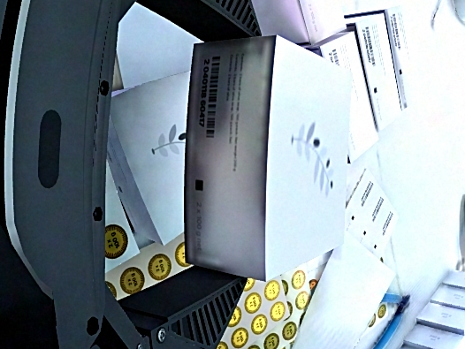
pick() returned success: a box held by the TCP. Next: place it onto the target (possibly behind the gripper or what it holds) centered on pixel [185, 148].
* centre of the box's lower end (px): (239, 154)
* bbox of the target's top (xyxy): [104, 55, 252, 246]
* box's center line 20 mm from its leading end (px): (269, 156)
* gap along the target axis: 70.3 mm
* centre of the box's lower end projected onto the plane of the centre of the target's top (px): (176, 148)

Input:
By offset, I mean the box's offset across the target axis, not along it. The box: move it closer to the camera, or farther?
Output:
Farther

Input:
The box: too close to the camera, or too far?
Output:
Too close

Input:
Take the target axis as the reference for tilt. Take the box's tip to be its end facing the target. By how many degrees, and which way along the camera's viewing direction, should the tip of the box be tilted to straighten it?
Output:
15.7° away from the camera

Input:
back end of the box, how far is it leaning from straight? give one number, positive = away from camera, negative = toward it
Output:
+15.7°

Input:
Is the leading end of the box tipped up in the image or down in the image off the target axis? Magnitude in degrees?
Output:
down, 1.5 degrees

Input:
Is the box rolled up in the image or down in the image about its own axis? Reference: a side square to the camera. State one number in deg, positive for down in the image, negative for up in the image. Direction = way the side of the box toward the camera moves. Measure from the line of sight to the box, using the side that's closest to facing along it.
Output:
1.8

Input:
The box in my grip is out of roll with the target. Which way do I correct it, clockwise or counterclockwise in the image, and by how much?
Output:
Counterclockwise, by 26.0°.

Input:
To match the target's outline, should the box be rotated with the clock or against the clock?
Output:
against
